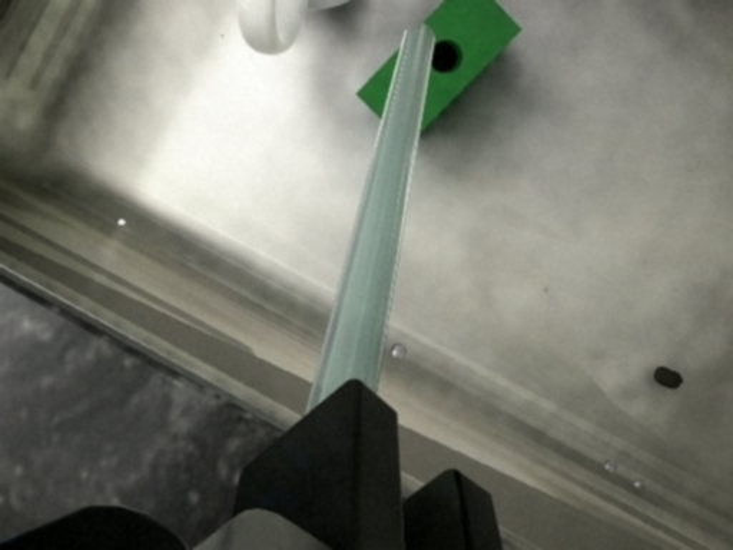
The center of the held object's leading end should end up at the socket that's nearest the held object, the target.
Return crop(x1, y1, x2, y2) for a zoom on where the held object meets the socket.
crop(300, 0, 470, 170)
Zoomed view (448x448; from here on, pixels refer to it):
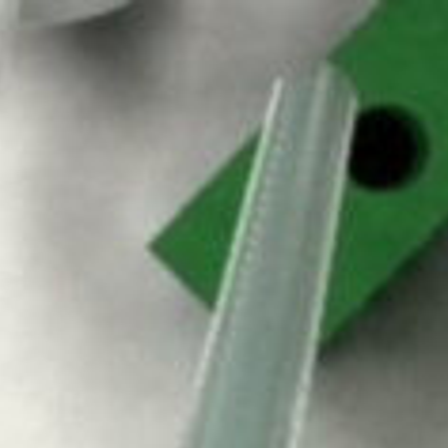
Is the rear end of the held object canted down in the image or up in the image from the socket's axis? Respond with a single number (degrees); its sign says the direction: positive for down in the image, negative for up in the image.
19
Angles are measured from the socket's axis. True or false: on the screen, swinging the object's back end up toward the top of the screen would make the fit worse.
False
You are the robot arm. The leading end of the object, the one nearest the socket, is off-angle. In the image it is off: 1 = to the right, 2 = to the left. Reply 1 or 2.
1
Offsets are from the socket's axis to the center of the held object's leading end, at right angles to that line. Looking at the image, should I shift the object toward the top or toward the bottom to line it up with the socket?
Shift it toward the bottom of the image.
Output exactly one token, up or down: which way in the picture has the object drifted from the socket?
up
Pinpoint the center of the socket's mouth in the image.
(385, 149)
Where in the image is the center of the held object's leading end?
(314, 101)
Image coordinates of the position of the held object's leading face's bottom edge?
(314, 141)
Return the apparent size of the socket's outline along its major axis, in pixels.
90 px
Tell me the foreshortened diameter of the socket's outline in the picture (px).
87 px
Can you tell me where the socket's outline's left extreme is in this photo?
(341, 149)
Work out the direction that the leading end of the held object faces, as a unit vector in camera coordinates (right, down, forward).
[0.12, -0.54, 0.83]
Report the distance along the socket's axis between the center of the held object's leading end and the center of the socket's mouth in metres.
Hard to tell from nearly end-on: probably 0.0040 to 0.0350 m. A side view would help.
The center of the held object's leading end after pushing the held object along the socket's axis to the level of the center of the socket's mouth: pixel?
(314, 105)
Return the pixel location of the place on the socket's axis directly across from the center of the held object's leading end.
(391, 148)
